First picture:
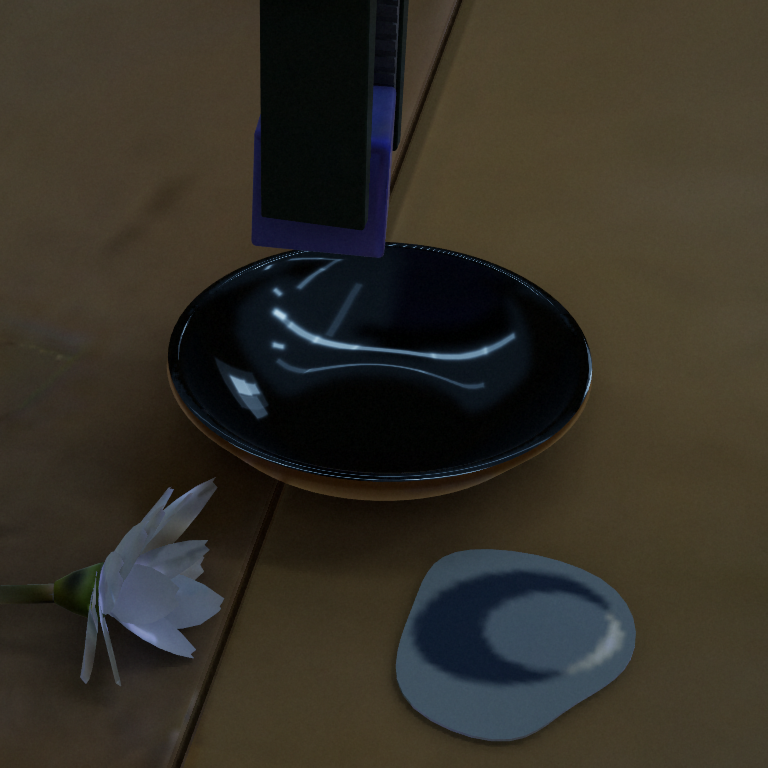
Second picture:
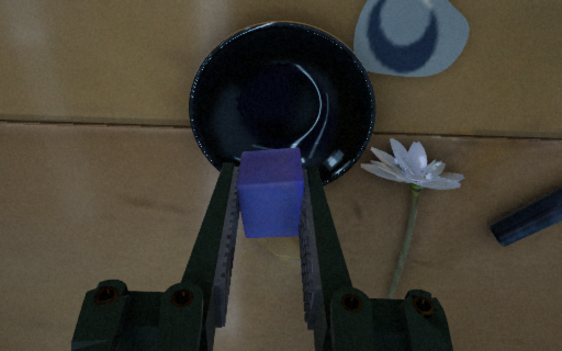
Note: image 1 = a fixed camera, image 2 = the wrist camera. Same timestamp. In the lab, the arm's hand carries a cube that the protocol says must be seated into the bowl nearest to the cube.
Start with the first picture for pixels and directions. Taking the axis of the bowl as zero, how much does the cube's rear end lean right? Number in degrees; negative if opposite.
0

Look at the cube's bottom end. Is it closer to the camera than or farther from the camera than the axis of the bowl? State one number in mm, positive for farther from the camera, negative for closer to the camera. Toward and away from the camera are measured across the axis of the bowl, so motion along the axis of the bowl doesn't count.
+8

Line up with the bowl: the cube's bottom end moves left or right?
Right
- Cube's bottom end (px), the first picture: [323, 222]
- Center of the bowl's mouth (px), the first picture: [380, 350]
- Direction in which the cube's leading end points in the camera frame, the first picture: [-0.05, 0.82, 0.56]
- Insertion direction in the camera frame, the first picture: [-0.05, 0.82, 0.57]
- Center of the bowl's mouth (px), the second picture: [283, 120]
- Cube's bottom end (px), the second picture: [272, 174]
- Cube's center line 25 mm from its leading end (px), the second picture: [271, 205]
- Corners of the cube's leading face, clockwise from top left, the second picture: [241, 149], [299, 146], [300, 198], [247, 200]
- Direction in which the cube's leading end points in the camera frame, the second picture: [-0.01, -0.54, 0.84]
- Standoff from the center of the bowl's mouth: 29 mm
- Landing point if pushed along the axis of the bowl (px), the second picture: [271, 146]
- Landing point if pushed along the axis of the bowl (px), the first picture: [319, 328]
